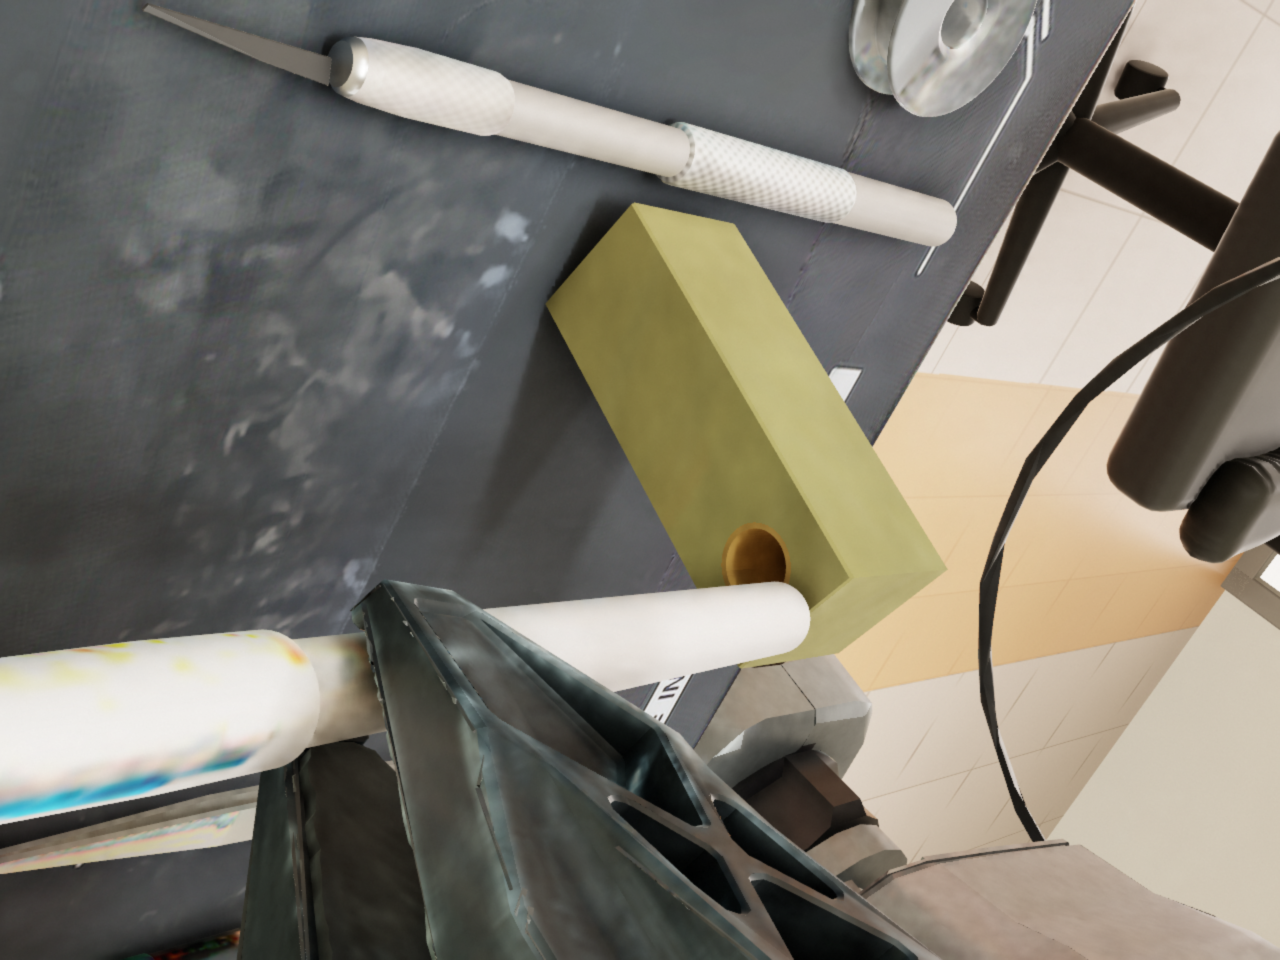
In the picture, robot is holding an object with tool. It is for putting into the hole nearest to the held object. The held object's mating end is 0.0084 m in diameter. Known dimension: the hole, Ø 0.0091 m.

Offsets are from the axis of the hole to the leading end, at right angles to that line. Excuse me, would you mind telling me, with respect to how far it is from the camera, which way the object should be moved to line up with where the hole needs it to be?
Farther from the camera
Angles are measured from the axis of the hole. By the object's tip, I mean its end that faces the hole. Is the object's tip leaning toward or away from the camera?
It's leaning away from the camera.
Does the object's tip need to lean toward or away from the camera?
It needs to lean toward the camera.
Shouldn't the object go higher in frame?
Yes
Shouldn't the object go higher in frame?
Yes
